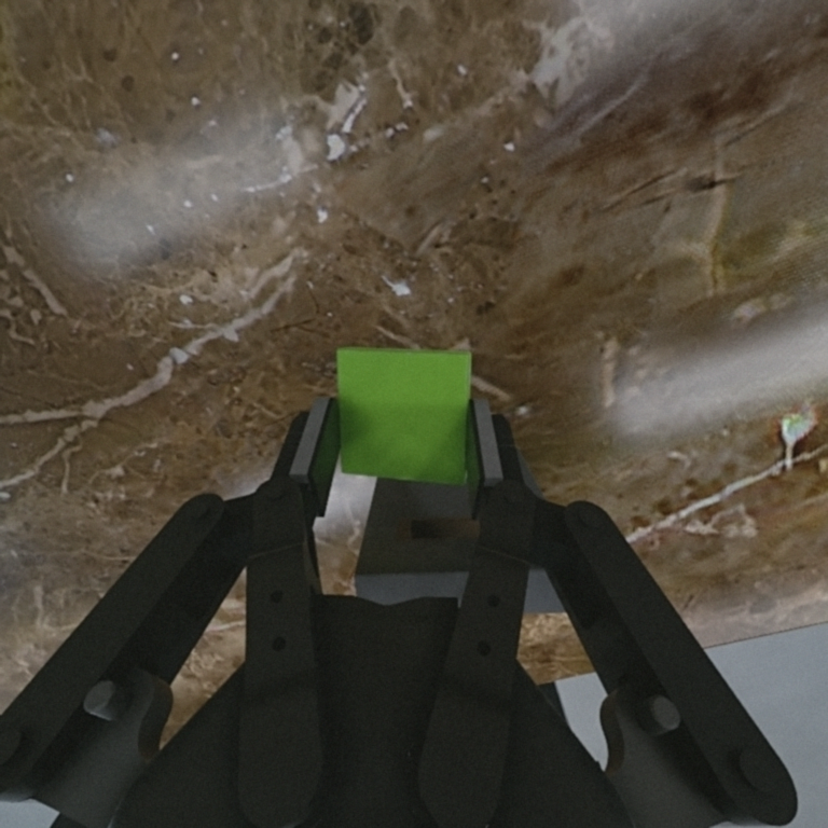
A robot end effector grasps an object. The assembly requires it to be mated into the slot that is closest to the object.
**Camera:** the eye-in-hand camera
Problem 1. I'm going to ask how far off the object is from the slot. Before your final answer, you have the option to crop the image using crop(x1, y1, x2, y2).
crop(200, 240, 610, 650)
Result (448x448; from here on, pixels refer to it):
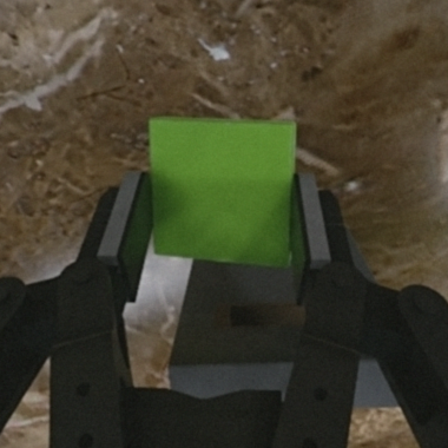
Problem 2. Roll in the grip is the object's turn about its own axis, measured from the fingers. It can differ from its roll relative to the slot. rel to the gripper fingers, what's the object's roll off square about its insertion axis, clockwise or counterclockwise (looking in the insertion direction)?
clockwise
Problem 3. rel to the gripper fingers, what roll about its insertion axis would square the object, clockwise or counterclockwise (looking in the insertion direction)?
counterclockwise
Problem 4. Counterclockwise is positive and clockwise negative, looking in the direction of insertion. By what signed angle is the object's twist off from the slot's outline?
-10°
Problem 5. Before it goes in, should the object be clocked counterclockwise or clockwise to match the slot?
counterclockwise
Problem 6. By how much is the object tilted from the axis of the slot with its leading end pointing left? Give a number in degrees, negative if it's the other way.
4
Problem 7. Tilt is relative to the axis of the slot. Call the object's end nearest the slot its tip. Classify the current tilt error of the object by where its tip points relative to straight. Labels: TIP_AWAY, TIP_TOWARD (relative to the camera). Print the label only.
TIP_TOWARD
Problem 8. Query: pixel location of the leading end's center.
(221, 257)
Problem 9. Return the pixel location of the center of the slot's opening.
(296, 313)
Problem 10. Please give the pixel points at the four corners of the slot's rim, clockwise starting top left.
(229, 306), (361, 301), (370, 321), (228, 326)
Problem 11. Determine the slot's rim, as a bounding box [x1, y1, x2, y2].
[228, 301, 370, 326]
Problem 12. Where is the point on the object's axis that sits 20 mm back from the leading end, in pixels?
(222, 203)
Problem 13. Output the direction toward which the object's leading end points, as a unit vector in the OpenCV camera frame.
[-0.01, 0.97, 0.24]
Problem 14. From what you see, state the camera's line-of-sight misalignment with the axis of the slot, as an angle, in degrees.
53
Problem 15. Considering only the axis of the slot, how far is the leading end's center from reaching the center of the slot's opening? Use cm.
2.5 cm
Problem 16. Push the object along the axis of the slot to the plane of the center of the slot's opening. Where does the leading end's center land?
(226, 315)
